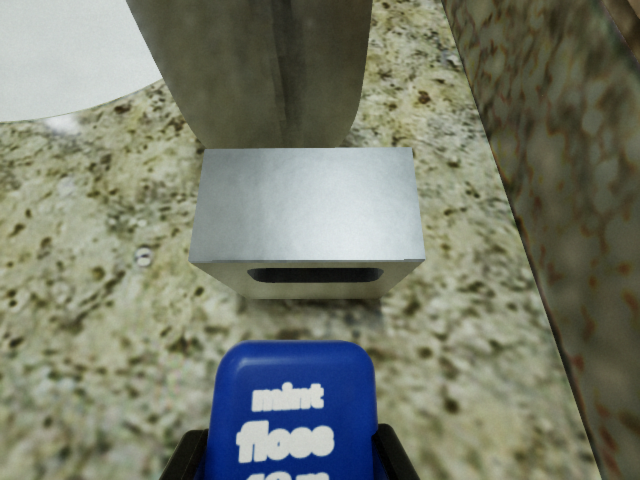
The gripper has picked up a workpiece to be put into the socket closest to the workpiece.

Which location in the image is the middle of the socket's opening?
(315, 276)
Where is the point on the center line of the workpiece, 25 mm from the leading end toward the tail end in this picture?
(293, 458)
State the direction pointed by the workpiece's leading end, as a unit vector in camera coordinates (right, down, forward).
[0.01, -0.97, 0.26]
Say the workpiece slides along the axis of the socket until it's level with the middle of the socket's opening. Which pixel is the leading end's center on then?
(299, 261)
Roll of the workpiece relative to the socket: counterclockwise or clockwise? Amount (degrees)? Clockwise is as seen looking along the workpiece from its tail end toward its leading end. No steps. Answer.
clockwise, 14 deg
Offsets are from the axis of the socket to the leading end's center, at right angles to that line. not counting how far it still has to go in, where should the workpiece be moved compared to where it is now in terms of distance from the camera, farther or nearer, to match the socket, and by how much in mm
farther, 17.8 mm
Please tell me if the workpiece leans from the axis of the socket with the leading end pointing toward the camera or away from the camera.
toward
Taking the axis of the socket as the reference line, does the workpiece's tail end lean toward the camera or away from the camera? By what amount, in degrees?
away, 4 deg
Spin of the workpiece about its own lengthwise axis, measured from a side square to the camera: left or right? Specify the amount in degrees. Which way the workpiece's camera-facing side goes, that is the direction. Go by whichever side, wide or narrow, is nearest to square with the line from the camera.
right, 10 deg
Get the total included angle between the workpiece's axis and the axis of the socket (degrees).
5 deg
